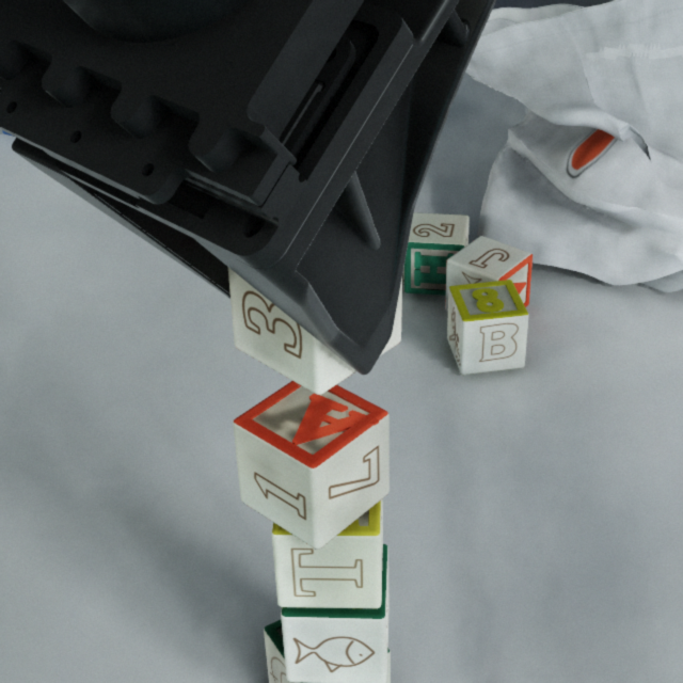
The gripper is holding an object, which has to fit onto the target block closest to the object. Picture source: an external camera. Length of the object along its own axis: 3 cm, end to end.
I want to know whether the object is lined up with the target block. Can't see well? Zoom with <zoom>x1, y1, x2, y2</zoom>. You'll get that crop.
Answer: <zoom>150, 260, 440, 550</zoom>
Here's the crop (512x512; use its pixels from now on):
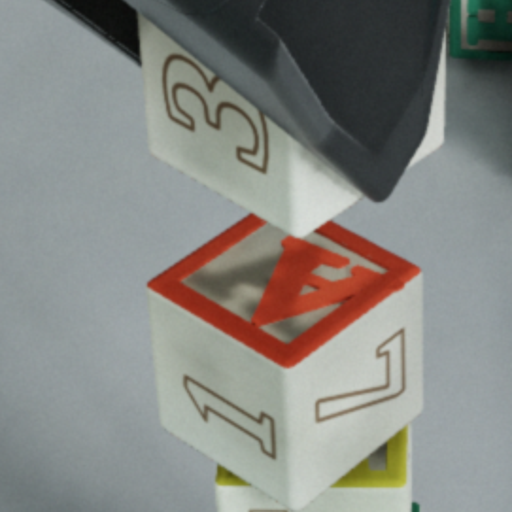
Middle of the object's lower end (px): (296, 151)
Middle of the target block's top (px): (284, 274)
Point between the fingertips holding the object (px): (307, 115)
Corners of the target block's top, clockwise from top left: (140, 281), (281, 189), (427, 267), (288, 370)
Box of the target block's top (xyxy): [140, 189, 427, 370]
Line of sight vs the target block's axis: 51.0 deg
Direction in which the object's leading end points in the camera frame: [0.02, 0.81, 0.58]
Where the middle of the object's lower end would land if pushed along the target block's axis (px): (304, 296)
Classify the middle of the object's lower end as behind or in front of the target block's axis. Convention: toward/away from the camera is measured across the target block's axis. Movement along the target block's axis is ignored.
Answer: In front
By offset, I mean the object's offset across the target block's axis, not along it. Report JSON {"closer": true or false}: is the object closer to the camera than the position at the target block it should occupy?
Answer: {"closer": true}
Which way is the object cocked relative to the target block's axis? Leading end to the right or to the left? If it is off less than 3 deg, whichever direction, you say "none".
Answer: none
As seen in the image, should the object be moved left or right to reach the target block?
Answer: Left
